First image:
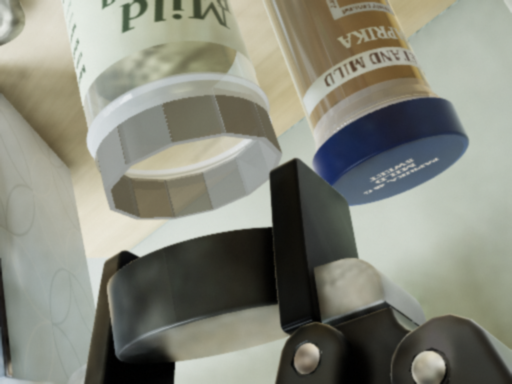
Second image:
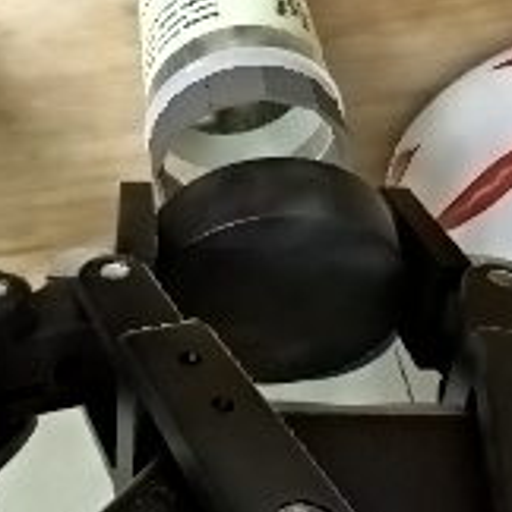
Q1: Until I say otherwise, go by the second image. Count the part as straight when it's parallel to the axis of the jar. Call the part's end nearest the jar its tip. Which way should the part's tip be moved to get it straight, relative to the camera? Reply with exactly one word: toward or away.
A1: toward

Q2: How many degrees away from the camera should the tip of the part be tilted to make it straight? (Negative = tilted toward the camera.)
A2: -4°
